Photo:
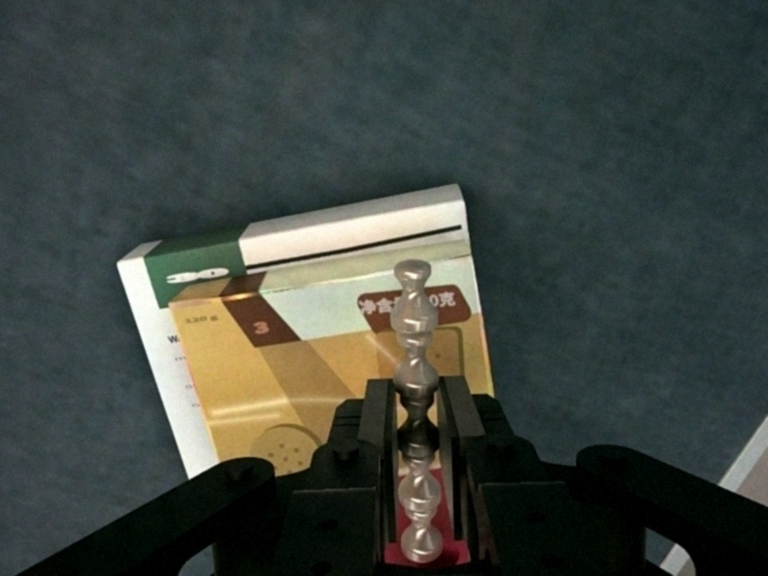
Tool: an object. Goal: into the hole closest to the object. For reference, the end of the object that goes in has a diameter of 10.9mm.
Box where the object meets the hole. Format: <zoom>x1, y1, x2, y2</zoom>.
<zoom>330, 376, 530, 576</zoom>
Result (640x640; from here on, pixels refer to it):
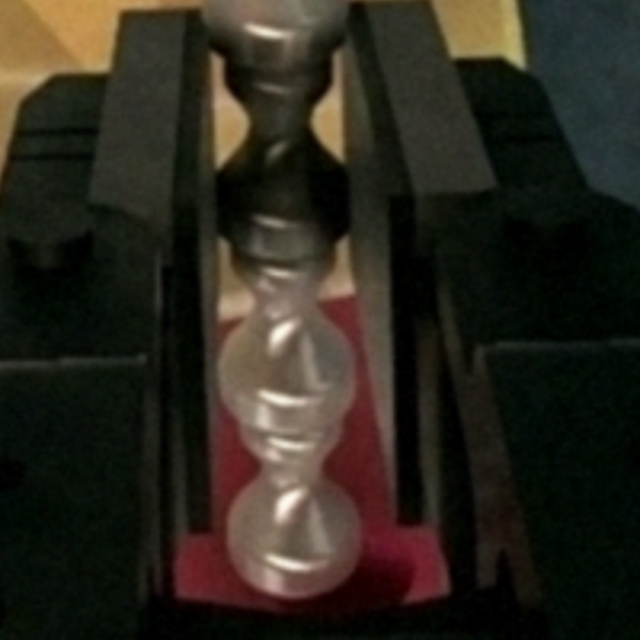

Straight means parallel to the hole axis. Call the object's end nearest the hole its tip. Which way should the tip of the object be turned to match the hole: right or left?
Right

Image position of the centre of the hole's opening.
(341, 573)

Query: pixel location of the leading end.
(294, 555)

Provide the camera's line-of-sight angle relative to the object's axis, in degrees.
48°

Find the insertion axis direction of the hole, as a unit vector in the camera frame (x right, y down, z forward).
[0.19, 0.93, 0.33]

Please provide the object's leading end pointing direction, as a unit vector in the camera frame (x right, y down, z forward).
[0.05, 0.94, 0.33]

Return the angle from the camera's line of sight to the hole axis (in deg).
48°

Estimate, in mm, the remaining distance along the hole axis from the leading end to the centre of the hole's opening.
2.3 mm

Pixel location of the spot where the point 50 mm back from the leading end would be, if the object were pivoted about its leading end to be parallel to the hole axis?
(181, 27)

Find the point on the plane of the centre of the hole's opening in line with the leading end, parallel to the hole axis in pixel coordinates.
(299, 577)

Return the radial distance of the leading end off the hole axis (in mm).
3.6 mm
